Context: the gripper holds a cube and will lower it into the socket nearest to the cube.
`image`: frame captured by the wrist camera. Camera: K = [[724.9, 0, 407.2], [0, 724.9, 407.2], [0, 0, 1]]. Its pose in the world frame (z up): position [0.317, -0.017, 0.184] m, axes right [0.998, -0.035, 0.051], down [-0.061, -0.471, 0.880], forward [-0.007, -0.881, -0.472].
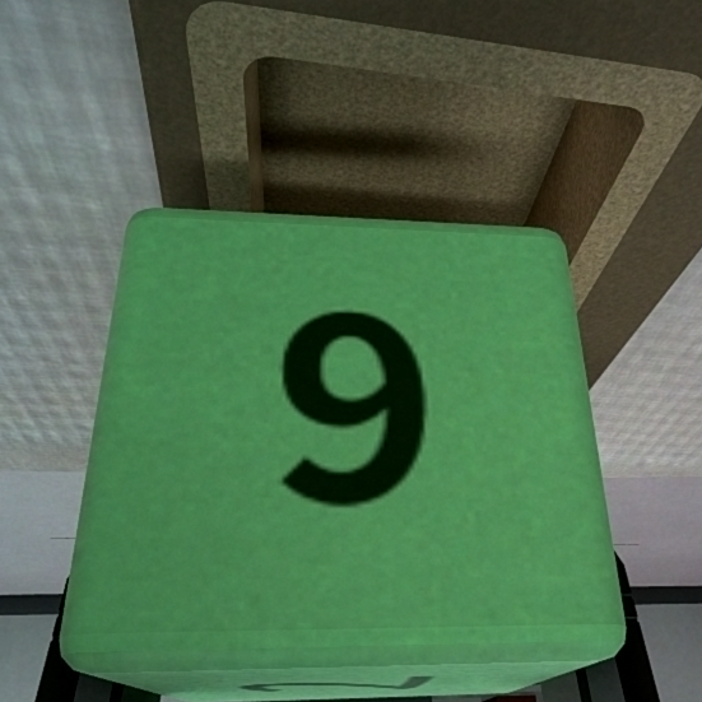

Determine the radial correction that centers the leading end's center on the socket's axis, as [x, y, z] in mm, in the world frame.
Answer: [16.7, -1.3, 0.0]

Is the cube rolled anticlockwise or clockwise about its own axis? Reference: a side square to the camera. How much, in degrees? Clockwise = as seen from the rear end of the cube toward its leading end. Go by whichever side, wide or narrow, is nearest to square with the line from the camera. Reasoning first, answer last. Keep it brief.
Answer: Across its leading end, its midline runs from (172, 317) to (522, 325)
Square to the camera, that would run from (173, 320) to (523, 322)
So it's rolled about 2° clockwise
Answer: Clockwise, 2 deg

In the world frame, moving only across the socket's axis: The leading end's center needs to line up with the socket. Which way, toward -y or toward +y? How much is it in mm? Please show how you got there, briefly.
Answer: Move to the right ≈ 16.7 mm, along [1.00, -0.03, 0.00]
Move away from the viewer ≈ 0.9 mm, along [-0.03, -1.00, 0.00]
y: 16.7 × -0.03 + 0.9 × -1.0 = -1.4 mm
Answer: -y, 1.4 mm

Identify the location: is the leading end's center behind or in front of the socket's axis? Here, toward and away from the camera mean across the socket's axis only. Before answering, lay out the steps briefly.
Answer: Leading end at (351, 321), socket at (424, 224)
Gap along the axis ≈ 26.4 mm
Pushed straight in, it lands at (350, 225)
Its miss has a component of 2.7 px toward the viewer
Scale that way ≈ 3.08 px/mm
Offset = 2.7 / 3.08 = 0.9 mm
Answer: In front

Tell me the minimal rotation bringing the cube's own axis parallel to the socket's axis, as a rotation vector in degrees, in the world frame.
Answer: [-3, 1, 0]

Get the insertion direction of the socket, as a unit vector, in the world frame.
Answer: [0.00, 0.00, -1.00]

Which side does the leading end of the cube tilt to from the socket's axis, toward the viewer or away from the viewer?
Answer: Toward

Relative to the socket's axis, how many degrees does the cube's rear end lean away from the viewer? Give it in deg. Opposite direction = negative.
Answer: 3

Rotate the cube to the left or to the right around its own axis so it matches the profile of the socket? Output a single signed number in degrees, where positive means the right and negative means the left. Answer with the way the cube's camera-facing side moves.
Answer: 4

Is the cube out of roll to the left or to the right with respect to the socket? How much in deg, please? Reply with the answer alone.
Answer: Left, 4 deg

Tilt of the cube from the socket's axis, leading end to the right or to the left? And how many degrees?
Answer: Right, 1 deg

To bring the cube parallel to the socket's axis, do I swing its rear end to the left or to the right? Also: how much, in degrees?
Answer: Right, 1 deg

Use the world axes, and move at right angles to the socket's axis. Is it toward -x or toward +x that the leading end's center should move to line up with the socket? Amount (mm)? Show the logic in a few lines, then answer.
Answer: Move to the right ≈ 16.7 mm, along [1.00, -0.03, 0.00]
Move away from the viewer ≈ 0.9 mm, along [-0.03, -1.00, 0.00]
x: 16.7 × 1.0 + 0.9 × -0.03 = 16.7 mm
Answer: +x, 16.7 mm
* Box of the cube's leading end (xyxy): [130, 200, 572, 397]
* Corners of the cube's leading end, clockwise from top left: (130, 200), (572, 217), (489, 397), (199, 393)
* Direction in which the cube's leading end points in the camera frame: [-0.04, -0.91, 0.42]
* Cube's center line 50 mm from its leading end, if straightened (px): (355, 556)
